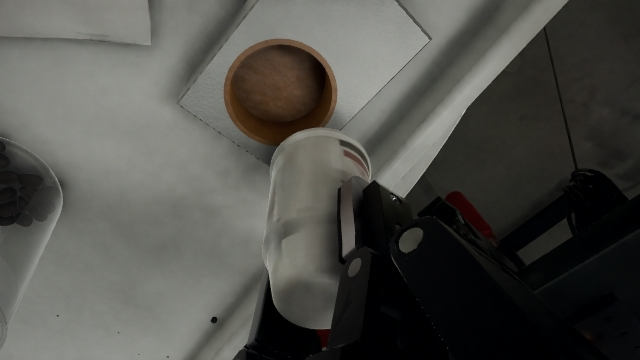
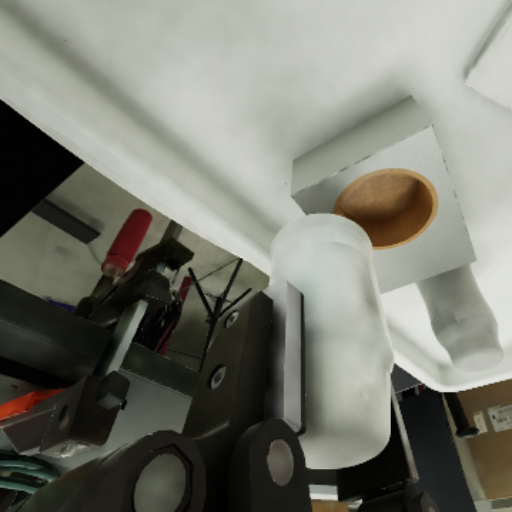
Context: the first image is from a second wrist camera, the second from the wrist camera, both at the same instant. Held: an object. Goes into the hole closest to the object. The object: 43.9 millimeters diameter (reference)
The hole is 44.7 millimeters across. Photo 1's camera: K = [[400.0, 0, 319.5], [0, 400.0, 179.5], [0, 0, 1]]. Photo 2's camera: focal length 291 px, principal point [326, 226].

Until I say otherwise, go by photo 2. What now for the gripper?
Tilt the object's rear end 7° to the far side, pivoting on its leading end. Shift the object 31.2 mm right. Then guide it straight in.
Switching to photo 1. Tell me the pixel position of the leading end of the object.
[320, 170]
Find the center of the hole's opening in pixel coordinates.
[281, 96]
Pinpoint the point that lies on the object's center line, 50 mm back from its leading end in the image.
[320, 254]
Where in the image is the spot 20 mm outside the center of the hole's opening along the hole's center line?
[283, 115]
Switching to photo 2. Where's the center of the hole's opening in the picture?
[384, 214]
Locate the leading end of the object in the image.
[321, 255]
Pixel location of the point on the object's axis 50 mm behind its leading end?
[327, 366]
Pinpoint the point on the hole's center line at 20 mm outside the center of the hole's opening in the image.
[394, 244]
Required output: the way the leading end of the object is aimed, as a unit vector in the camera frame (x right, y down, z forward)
[-0.05, -0.57, 0.82]
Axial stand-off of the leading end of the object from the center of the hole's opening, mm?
19.1 mm
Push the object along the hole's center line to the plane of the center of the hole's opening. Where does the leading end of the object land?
[320, 225]
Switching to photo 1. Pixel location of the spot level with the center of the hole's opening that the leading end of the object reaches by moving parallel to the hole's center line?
[315, 149]
